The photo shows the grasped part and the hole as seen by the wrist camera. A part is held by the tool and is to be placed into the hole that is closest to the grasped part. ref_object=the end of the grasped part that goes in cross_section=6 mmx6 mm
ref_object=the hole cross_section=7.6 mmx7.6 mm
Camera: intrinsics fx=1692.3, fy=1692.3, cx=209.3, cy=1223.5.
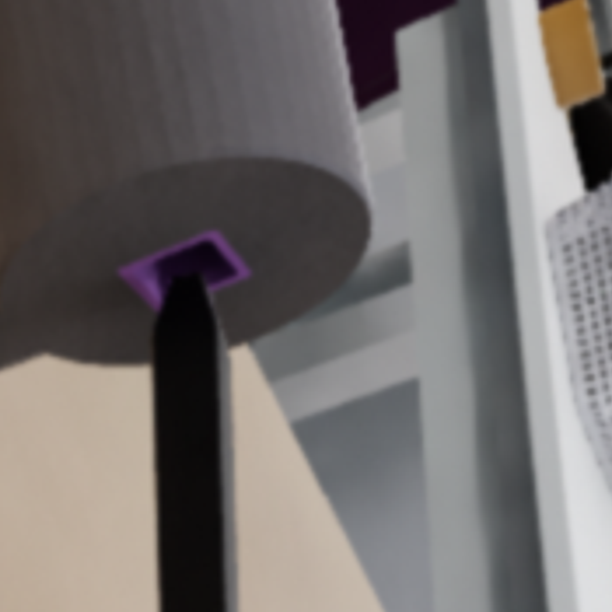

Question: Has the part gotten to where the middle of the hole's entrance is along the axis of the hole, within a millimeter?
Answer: Yes
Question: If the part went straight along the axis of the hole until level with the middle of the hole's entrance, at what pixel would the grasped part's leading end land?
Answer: [187, 274]
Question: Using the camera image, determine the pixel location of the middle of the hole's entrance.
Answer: [185, 272]
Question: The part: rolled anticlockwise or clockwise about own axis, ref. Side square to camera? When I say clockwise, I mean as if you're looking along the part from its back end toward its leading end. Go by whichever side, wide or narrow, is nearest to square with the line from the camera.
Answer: Anticlockwise
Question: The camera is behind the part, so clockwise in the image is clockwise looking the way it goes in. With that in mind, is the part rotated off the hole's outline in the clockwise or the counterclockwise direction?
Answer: It's rotated off in the clockwise direction.
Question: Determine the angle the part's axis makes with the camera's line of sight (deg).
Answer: 59
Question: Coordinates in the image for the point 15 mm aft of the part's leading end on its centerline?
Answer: [194, 448]
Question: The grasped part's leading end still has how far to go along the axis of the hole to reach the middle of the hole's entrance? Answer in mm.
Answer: 0.6 mm
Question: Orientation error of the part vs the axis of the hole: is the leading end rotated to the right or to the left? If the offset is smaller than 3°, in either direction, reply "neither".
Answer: Right
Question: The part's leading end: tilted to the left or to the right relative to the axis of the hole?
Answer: Right
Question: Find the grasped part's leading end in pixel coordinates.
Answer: [189, 280]
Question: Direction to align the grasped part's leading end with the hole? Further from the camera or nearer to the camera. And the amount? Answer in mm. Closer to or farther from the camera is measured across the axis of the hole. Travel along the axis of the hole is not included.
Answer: 0.3 mm nearer
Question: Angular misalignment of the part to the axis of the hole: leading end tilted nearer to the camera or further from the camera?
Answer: Further
